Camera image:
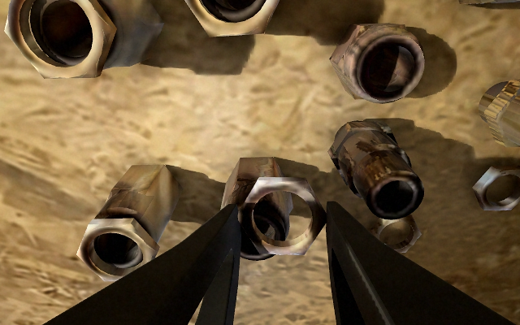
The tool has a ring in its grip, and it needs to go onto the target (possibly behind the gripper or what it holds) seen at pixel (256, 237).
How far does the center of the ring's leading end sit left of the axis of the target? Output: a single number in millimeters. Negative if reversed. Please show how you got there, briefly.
Leading end at [282, 214], target at [256, 237]
Gap along the axis ≈ 6.4 mm
Pushed straight on, it lands at [281, 204]
Its miss has a component of 26.0 px right
Scale that way ≈ 2.85 px/mm
Offset = 26.0 / 2.85 = 9.1 mm
=> -9.1
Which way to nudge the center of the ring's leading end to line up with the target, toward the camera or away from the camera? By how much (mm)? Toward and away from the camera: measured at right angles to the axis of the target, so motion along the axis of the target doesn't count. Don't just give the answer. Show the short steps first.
Leading end at [282, 214], target at [256, 237]
Gap along the axis ≈ 6.4 mm
Pushed straight on, it lands at [281, 204]
Its miss has a component of 32.4 px toward the camera
Scale that way ≈ 2.4 px/mm
Offset = 32.4 / 2.4 = 13.5 mm
=> 13.5 mm away
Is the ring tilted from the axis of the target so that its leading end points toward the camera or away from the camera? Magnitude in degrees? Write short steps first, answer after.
Leading end at [282, 214]
10 mm back along its center line: [281, 228]
If it were straight, that would be at [284, 232]
The difference has a component of 4.5 px toward the camera
At about 2.79 px/mm, that's 4.5 / 2.79 = 1.6 mm
Its tail end leans asin(1.6 / 10) = 9° that way, so its leading end points away from the camera
=> 9° away
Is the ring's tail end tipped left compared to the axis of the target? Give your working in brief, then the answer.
Leading end at [282, 214]
10 mm back along its center line: [281, 228]
If it were straight, that would be at [284, 232]
The difference has a component of 2.5 px left
At about 3.36 px/mm, that's 2.5 / 3.36 = 0.7 mm
Its tail end leans asin(0.7 / 10) = 4° that way, so its leading end points right
=> Yes
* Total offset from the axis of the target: 16.3 mm
